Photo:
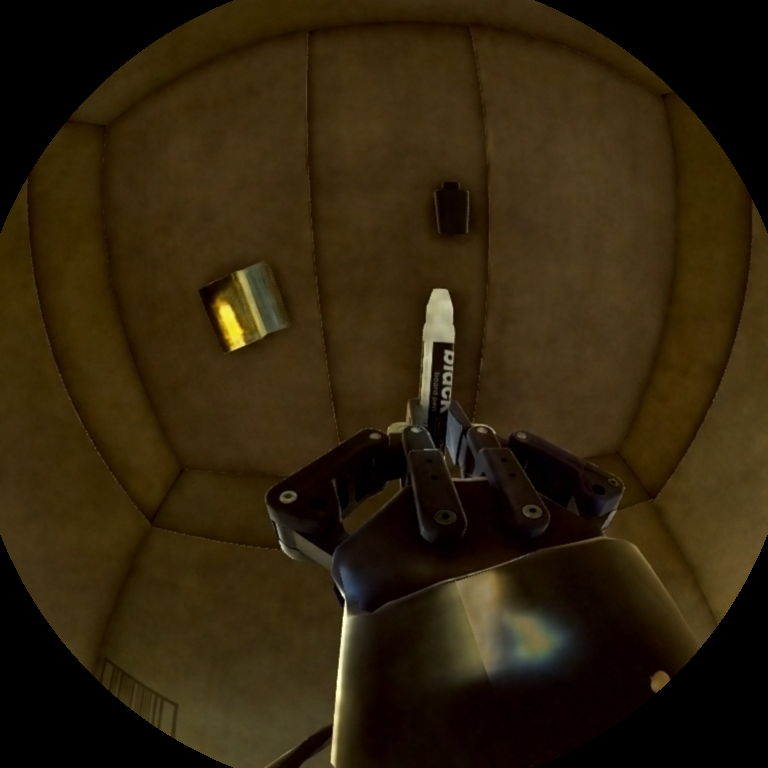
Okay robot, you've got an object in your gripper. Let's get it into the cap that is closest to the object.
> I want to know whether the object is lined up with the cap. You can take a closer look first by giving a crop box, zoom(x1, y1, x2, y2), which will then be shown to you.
zoom(360, 210, 530, 380)
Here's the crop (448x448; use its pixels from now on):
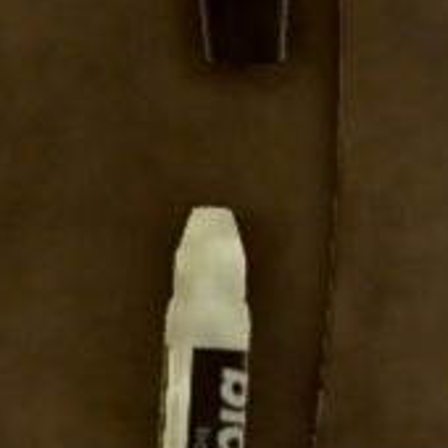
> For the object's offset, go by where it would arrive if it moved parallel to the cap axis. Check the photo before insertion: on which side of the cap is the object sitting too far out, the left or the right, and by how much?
The left, 7 mm
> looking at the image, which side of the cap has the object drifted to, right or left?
left
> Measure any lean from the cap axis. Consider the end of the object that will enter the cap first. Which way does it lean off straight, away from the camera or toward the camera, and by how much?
Away from the camera, 21°
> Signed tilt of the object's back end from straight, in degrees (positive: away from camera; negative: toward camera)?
-21°
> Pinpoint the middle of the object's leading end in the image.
(212, 211)
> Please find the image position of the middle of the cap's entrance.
(245, 59)
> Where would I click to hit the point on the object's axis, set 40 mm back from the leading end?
(203, 403)
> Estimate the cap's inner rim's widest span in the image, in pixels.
73 px
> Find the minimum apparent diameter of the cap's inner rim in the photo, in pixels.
2 px
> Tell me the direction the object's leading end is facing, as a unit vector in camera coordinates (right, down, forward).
[0.04, -0.99, -0.15]
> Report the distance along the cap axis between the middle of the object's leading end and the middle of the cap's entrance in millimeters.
32 mm
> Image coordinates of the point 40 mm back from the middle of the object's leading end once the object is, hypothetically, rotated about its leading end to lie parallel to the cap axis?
(210, 387)
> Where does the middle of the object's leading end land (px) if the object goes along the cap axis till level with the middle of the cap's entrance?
(209, 59)
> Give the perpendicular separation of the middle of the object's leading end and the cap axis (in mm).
7 mm
